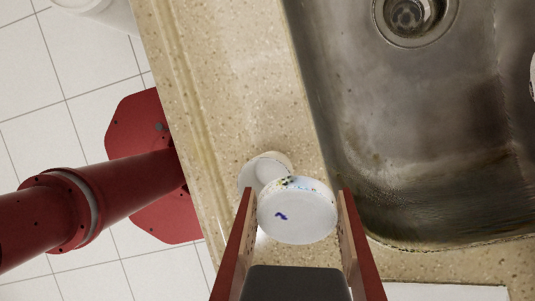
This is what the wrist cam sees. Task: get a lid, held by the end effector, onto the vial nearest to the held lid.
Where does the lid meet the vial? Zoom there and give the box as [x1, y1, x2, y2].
[180, 70, 400, 290]
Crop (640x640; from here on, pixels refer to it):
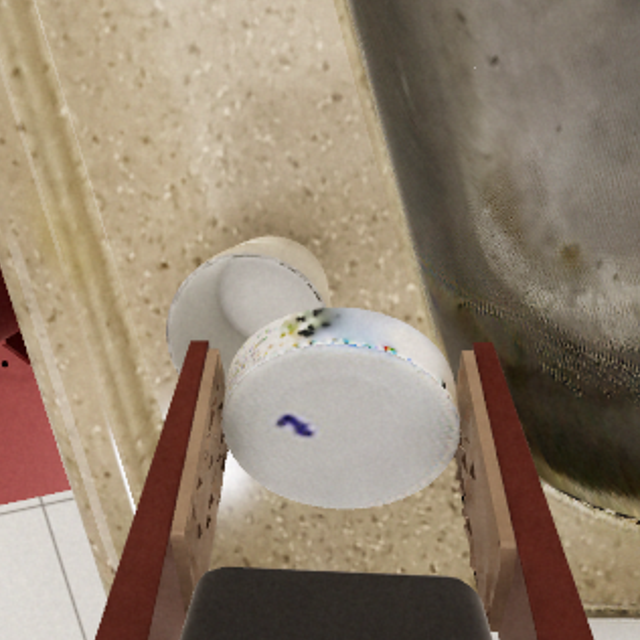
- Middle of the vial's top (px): (247, 335)
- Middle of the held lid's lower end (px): (339, 394)
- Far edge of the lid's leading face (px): (307, 465)
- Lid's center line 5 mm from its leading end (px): (339, 414)
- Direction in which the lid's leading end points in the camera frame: [0.09, -0.54, 0.84]
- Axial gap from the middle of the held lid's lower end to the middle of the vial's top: 28.8 mm
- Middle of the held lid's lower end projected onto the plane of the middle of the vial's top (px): (341, 352)
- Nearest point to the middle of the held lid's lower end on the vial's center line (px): (226, 374)

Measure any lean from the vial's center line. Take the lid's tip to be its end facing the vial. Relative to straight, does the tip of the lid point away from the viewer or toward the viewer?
toward

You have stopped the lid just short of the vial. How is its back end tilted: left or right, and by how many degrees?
Right, 8°
